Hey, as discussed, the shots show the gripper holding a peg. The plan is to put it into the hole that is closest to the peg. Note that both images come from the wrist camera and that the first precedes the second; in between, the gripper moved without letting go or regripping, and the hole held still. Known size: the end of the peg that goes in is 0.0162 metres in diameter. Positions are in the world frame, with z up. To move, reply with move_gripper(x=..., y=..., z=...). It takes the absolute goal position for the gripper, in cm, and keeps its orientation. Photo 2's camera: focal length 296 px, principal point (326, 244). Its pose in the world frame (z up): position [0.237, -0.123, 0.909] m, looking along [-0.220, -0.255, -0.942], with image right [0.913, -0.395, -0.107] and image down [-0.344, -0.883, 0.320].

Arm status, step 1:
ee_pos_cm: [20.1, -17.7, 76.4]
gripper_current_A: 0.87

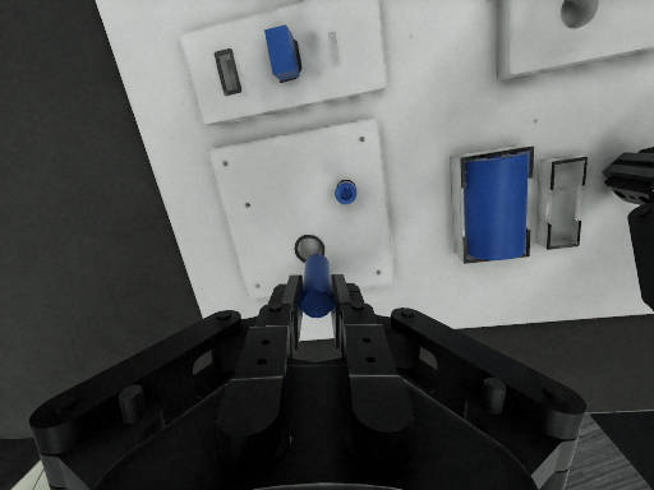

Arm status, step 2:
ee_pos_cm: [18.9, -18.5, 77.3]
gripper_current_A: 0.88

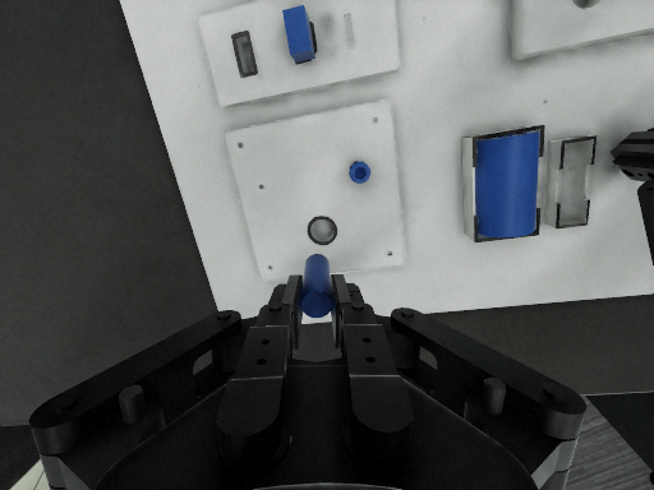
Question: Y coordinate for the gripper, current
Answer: -18.5

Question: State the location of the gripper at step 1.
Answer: [20.1, -17.7, 76.4]
